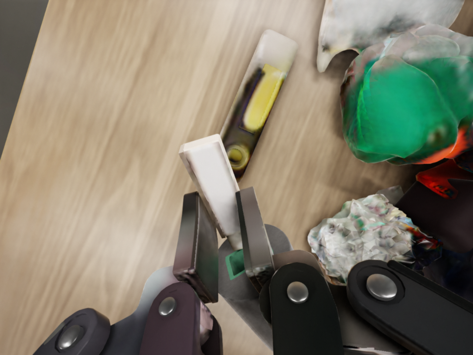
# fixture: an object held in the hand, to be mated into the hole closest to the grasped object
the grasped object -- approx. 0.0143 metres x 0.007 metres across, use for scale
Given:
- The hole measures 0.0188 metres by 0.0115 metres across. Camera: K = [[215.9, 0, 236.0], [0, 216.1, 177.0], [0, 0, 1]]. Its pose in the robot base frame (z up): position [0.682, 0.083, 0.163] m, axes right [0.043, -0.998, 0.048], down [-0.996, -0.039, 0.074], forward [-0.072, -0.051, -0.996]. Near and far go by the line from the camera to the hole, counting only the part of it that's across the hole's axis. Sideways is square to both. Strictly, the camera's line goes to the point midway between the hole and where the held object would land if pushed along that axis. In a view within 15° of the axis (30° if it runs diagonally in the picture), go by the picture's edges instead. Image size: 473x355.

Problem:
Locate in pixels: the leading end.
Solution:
(244,244)

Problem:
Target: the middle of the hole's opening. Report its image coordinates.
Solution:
(248,256)

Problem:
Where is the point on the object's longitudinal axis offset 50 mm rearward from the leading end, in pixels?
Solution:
(208,161)

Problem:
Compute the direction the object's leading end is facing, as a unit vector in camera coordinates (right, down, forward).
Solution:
[0.28, 0.78, 0.57]

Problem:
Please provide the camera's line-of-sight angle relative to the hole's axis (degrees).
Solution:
44 degrees

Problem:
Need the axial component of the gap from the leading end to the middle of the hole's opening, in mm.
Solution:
1.2 mm

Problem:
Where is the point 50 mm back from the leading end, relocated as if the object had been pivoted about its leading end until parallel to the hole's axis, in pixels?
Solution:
(189,163)

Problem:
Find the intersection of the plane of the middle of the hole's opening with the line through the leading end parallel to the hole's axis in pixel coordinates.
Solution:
(245,246)

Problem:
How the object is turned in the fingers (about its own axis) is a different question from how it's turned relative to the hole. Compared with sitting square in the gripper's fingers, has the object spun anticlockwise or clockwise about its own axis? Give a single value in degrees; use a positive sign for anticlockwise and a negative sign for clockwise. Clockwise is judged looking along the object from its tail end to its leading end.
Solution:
0

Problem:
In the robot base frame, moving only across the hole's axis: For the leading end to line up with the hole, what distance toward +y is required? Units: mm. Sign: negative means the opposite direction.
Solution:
-1.2

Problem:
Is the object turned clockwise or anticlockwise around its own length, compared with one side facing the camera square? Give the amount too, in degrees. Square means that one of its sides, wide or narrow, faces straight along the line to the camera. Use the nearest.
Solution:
clockwise, 13 degrees

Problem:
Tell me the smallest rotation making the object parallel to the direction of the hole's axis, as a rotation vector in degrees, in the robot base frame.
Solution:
[-6, 5, 7]

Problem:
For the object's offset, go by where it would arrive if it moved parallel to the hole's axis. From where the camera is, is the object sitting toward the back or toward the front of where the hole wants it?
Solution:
back

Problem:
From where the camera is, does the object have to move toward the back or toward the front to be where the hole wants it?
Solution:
front

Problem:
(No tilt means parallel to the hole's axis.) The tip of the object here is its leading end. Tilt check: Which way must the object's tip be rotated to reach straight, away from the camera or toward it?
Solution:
The tip must be rotated 9° toward the camera.

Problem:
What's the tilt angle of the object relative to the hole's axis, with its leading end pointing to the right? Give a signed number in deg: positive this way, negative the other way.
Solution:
-7

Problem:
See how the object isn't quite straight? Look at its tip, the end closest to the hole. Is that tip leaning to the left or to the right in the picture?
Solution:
Left

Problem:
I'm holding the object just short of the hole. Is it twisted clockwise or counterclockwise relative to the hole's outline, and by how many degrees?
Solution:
Clockwise, 12 degrees.

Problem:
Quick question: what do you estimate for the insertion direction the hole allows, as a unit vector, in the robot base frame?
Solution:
[-0.78, -0.49, -0.38]
